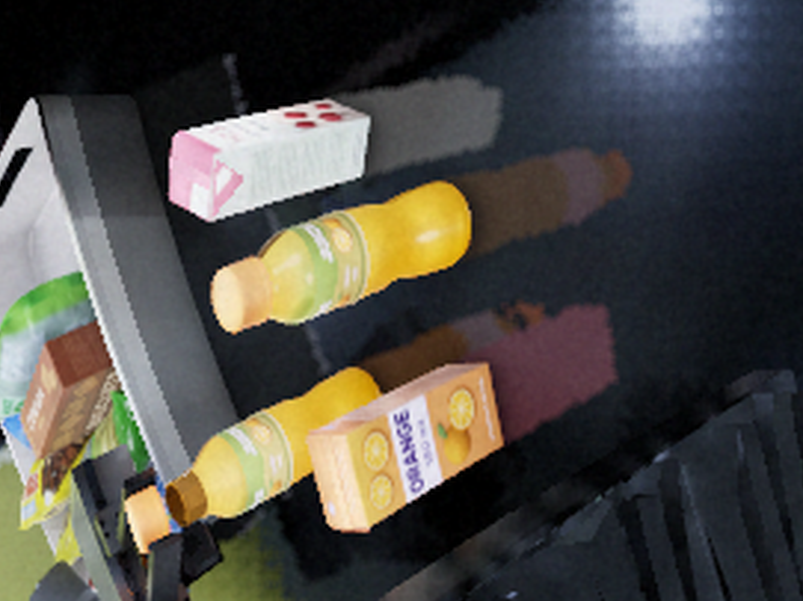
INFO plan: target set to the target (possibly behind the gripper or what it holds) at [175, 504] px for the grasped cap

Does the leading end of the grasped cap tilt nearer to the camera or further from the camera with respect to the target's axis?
Nearer

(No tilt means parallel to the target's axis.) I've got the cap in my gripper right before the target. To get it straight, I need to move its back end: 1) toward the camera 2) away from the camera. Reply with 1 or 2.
1

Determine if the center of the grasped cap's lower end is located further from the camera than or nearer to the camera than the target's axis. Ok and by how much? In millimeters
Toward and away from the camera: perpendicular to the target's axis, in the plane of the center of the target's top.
Hard to tell from this view: somewhere between 0 mm and 16 mm further. A closer look or another angle would help.

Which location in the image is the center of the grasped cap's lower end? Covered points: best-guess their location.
(161, 513)

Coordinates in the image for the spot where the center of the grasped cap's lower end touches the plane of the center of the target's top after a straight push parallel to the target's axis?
(170, 508)

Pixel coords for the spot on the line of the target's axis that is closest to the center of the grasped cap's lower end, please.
(166, 510)

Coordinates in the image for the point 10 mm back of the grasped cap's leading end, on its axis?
(147, 520)
